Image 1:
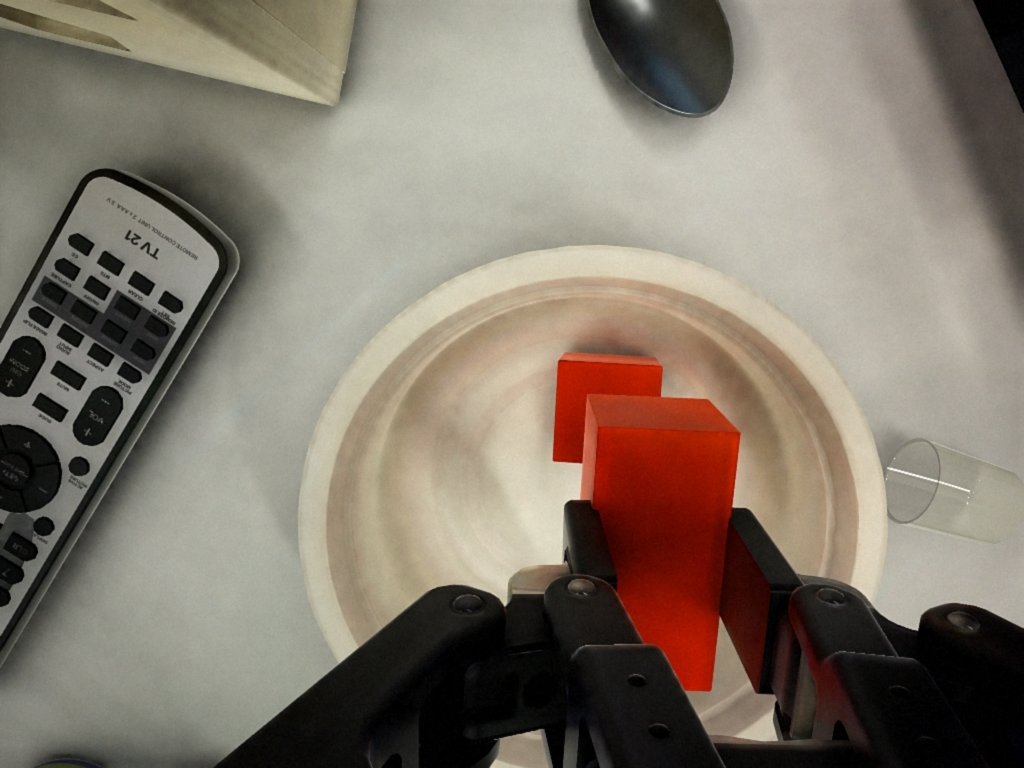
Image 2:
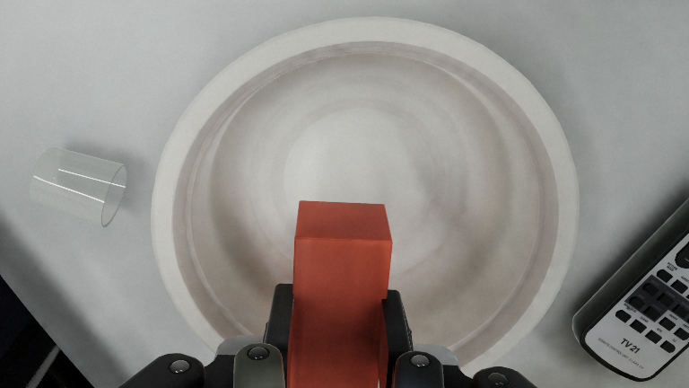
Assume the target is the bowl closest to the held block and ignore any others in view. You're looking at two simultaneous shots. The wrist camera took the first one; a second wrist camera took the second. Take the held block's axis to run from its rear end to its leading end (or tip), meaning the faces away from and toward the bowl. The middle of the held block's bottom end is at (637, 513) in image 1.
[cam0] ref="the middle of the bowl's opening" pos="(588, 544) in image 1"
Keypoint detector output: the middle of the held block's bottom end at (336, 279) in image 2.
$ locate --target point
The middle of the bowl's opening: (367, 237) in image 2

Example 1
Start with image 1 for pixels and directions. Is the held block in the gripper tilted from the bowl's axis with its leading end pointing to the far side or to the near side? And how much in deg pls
Near side, 1°
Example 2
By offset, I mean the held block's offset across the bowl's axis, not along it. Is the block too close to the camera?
Yes.
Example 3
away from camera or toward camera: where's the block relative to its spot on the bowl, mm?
toward camera, 8.9 mm
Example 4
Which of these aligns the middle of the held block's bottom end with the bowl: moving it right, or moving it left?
Left
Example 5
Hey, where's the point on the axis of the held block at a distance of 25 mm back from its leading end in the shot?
(654, 557)
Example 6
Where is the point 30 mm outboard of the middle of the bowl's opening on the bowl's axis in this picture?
(597, 598)
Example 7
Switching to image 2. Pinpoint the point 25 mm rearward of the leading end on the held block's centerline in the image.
(337, 318)
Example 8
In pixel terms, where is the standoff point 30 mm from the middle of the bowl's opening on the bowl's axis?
(374, 280)
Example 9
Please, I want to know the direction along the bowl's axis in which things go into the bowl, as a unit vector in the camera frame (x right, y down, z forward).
[-0.04, -0.38, 0.92]
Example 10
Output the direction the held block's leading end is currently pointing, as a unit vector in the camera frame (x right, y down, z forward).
[-0.02, -0.37, 0.93]
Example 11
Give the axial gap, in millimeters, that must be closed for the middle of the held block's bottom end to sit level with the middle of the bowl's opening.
8.8 mm
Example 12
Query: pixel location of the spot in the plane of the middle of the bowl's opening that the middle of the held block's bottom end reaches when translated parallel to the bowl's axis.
(336, 267)
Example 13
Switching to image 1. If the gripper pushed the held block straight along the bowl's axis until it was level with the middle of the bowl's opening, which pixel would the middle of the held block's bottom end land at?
(633, 501)
